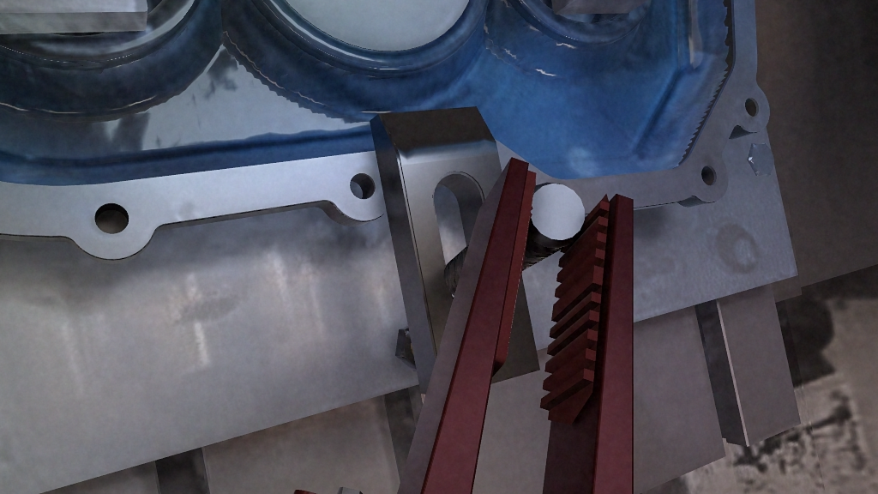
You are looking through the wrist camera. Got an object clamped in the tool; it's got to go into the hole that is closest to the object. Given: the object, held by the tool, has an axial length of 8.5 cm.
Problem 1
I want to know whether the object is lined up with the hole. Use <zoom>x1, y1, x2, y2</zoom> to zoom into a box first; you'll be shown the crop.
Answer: <zoom>250, 70, 630, 450</zoom>
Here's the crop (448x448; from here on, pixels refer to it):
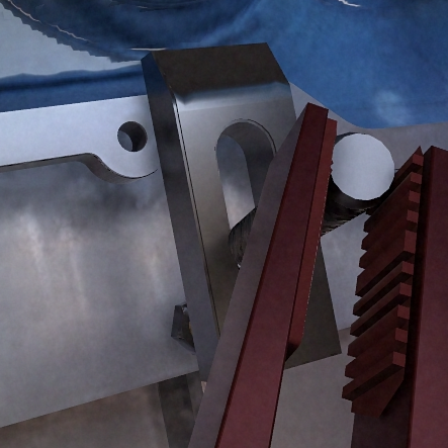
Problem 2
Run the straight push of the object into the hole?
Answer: Not yet. Swing the object's tail end 8° down in the image and 13° away from the camera, pivoting on its leading end. Move the object 11 mm up in the image and 7 mm away from the camera. Then guide it straight in.
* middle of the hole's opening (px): (255, 204)
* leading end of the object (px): (253, 243)
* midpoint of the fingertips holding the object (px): (355, 162)
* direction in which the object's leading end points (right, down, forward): [-0.20, 0.21, 0.96]
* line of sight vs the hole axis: 29°
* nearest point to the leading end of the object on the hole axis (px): (268, 200)
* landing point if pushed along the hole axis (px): (241, 245)
